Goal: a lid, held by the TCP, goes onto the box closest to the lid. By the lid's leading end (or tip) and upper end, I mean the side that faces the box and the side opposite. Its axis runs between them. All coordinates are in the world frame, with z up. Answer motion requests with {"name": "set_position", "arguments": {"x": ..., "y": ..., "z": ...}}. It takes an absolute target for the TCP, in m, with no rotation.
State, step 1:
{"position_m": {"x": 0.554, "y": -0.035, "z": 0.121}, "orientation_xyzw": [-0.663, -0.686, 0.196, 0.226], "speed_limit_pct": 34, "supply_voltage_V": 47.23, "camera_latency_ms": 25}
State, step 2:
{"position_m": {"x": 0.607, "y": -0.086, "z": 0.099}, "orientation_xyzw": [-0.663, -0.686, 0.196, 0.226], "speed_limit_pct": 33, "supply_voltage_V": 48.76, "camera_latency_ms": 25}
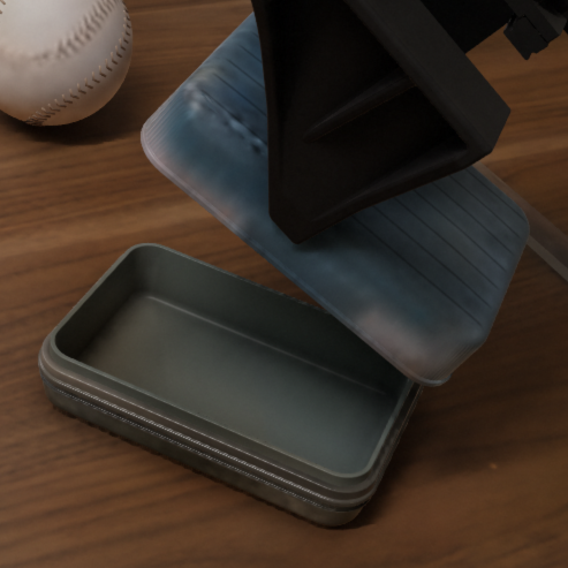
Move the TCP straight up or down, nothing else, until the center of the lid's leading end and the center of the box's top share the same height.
{"name": "set_position", "arguments": {"x": 0.607, "y": -0.086, "z": 0.042}}

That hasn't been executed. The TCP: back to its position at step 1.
{"name": "set_position", "arguments": {"x": 0.554, "y": -0.035, "z": 0.121}}

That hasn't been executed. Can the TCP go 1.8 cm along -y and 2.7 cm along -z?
{"name": "set_position", "arguments": {"x": 0.607, "y": -0.104, "z": 0.072}}
